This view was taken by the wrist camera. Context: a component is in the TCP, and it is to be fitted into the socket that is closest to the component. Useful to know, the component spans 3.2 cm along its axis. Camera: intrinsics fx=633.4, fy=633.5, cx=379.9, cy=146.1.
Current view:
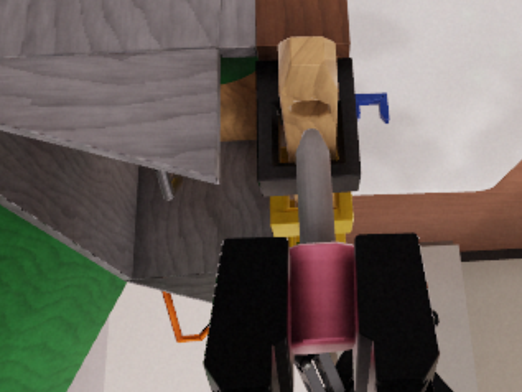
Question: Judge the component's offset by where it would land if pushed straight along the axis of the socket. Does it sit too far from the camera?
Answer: No.

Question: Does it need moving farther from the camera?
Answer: Yes.
